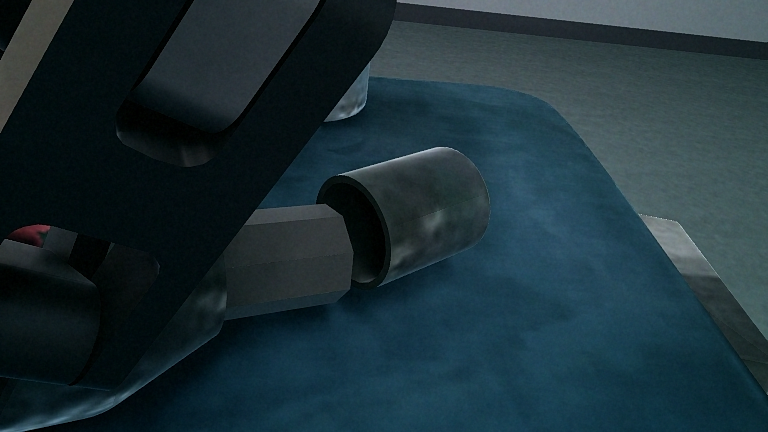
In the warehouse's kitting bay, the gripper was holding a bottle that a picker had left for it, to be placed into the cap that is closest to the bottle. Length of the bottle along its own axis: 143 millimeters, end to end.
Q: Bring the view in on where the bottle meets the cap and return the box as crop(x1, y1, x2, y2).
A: crop(130, 100, 410, 380)
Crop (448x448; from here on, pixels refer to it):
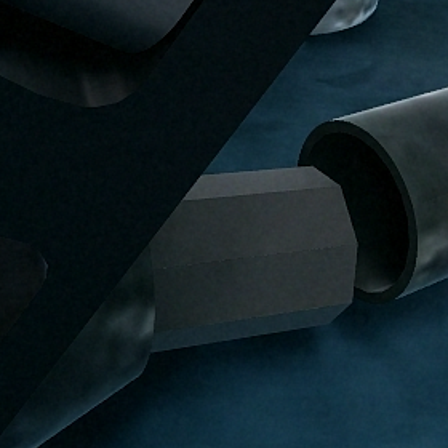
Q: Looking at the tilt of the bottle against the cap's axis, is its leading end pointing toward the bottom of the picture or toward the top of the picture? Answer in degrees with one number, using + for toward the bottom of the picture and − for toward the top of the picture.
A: 12
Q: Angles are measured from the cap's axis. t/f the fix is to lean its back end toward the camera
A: true
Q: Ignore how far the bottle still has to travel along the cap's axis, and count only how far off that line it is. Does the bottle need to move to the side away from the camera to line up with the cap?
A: No
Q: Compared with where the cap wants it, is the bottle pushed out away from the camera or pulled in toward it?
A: Pushed out
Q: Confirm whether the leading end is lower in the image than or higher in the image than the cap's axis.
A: lower
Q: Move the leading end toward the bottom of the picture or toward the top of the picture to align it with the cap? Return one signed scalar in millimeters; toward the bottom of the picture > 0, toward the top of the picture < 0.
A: -3
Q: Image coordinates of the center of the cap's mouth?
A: [353, 213]
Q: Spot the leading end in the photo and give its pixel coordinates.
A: [321, 244]
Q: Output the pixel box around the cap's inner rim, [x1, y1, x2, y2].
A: [303, 132, 408, 292]
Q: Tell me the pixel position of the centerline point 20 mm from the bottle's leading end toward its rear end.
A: [186, 261]
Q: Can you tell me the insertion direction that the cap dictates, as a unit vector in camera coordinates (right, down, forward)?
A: [0.75, -0.25, 0.61]
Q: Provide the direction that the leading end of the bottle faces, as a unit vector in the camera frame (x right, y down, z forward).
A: [0.86, -0.08, 0.50]
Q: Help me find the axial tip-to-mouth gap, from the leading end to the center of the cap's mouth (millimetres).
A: 6 mm
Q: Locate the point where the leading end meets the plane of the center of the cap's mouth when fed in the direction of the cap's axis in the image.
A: [351, 234]
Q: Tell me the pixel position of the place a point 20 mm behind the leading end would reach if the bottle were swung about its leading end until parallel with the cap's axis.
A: [200, 288]
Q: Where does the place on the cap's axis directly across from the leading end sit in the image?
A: [323, 223]
